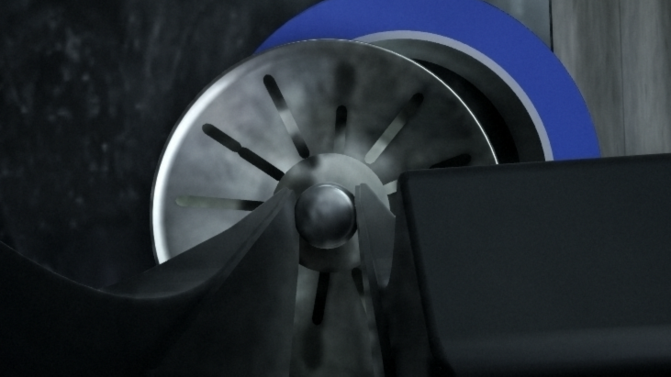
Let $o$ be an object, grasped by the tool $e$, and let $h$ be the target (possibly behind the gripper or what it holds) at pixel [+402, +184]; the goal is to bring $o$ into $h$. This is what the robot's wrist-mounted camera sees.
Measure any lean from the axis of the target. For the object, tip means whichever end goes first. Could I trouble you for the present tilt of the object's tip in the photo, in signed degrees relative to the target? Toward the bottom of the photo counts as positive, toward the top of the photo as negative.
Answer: -3°
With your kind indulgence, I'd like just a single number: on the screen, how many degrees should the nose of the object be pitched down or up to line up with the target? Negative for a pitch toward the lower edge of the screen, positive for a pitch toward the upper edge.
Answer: -3°
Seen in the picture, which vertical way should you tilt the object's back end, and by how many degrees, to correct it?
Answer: Up, 3°
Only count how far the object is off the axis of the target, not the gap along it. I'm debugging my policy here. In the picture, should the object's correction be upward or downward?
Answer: Upward
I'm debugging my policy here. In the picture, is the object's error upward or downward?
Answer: Downward
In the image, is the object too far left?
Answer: Yes
